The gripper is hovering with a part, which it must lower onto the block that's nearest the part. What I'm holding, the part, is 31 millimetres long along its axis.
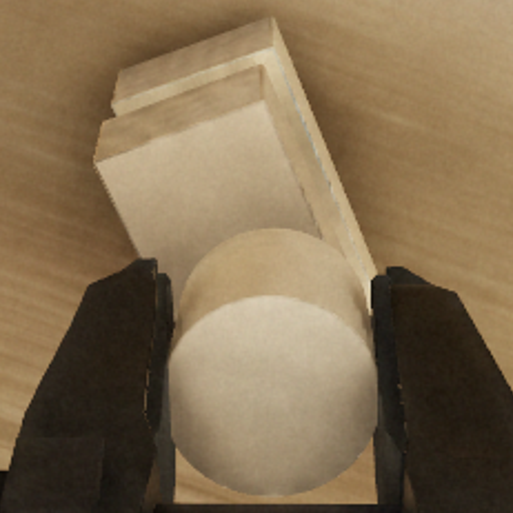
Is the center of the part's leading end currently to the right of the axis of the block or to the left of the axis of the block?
right
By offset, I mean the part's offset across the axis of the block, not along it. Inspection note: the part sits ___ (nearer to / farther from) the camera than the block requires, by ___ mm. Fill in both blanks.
Nearer to, 2.7 mm
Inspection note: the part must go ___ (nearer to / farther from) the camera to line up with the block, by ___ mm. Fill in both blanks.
Farther from, 2.7 mm
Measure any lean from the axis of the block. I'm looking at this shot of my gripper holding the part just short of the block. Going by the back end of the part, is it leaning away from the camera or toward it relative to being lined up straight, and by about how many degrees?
Toward the camera, 14°
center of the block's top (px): [246, 283]
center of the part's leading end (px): [273, 315]
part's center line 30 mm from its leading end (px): [272, 393]
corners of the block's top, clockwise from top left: [90, 161], [264, 98], [393, 397], [230, 446]
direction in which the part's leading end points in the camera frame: [0.08, -0.16, 0.98]
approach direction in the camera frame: [0.06, -0.38, 0.92]
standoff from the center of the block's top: 13.5 mm
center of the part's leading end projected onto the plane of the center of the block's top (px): [272, 269]
